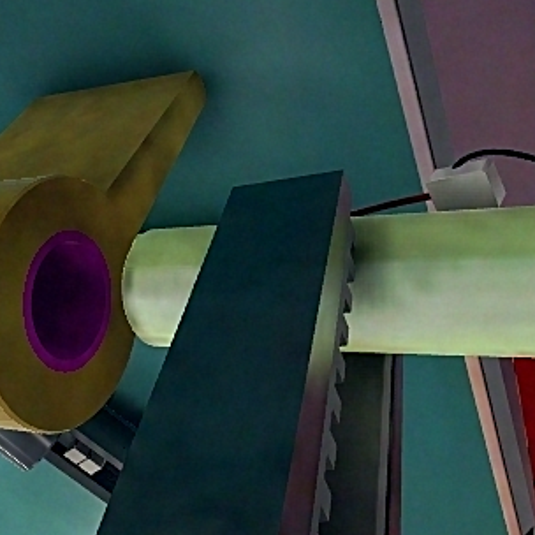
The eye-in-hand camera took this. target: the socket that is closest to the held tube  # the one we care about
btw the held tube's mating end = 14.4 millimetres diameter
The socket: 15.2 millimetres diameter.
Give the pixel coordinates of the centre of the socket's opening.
(71, 299)

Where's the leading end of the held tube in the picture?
(148, 286)

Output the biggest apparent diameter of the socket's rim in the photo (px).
119 px

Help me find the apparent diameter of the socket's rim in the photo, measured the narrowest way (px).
74 px

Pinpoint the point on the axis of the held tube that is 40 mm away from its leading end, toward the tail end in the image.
(482, 281)

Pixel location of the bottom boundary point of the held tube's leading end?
(148, 345)

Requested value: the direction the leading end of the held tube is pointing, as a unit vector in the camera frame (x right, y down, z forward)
[-0.87, 0.11, 0.48]

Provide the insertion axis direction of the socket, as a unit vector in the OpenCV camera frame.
[-0.87, 0.10, 0.49]

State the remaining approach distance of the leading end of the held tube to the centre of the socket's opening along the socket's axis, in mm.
10.1 mm

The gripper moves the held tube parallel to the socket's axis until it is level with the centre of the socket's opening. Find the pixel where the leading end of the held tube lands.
(85, 287)

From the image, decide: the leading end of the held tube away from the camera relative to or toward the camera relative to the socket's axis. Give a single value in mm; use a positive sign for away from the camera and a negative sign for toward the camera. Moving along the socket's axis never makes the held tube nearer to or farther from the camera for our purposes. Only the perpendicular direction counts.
+3.0

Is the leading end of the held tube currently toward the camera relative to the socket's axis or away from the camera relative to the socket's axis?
Away
